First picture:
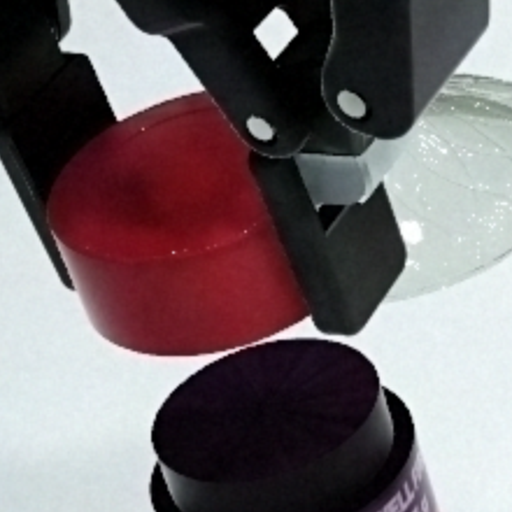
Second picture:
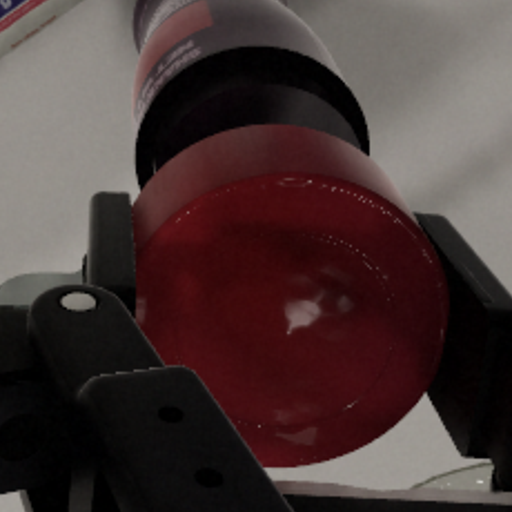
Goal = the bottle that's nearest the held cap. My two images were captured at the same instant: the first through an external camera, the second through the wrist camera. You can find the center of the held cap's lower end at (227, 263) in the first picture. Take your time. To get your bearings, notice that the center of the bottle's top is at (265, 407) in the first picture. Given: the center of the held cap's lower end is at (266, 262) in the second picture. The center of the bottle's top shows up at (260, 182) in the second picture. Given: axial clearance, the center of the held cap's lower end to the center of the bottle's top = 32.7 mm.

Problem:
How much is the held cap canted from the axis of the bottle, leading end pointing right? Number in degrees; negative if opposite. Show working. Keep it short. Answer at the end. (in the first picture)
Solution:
Leading end at (227, 263)
20 mm back along its center line: (191, 166)
If it were straight, that would be at (193, 162)
The difference has a component of 2.8 px left
At about 6.2 px/mm, that's 2.8 / 6.2 = 0.5 mm
Its tail end leans asin(0.5 / 20) = 1° that way, so its leading end points right
Answer: +1

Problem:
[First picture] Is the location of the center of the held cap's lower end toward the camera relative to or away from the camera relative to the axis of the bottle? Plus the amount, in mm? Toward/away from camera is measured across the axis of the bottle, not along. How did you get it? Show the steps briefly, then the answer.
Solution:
The first picture: leading end at (227, 263), bottle at (265, 407)
The second picture: leading end at (266, 262), bottle at (260, 182)
Let g be the gap along the axis, d the offset away from the first picture's camera, and s the offset to the right in the first picture
s ≈ 1.7 mm
In the first picture it looks 25.0 mm out along the axis: 0.83 g + 0.56 d = 25.0
In the second picture it looks 13.0 mm out along the axis: 0.47 g + 0.82 d + 0.32 s = 13.0
Solving: g = 32.4 mm, d = -3.4 mm
Answer: toward, 3.4 mm

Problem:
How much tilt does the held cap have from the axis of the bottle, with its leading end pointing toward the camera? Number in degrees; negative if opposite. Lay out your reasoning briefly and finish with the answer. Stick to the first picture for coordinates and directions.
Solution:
If it were straight, the held cap would be seen about 60° from end-on
It's seen about 57° from end-on
Its tail end leans 60 - 57 = 3° toward the camera, so its leading end points away from the camera
Answer: -3

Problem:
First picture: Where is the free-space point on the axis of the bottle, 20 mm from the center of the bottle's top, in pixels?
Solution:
(234, 316)

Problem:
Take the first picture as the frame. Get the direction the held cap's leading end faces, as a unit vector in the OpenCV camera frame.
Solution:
[0.19, 0.75, 0.63]

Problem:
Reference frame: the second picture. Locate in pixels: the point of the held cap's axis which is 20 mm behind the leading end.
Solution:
(285, 330)

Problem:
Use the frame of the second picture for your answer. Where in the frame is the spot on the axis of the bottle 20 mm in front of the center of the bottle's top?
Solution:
(275, 233)

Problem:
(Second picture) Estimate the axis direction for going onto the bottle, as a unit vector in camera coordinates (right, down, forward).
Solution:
[-0.03, -0.32, 0.95]

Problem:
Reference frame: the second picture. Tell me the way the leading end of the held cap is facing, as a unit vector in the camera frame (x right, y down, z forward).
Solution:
[-0.01, -0.26, 0.96]

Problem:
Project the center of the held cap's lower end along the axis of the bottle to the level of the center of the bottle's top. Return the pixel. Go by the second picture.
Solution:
(242, 174)

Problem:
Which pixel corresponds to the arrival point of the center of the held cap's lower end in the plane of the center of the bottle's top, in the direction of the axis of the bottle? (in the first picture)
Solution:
(278, 415)
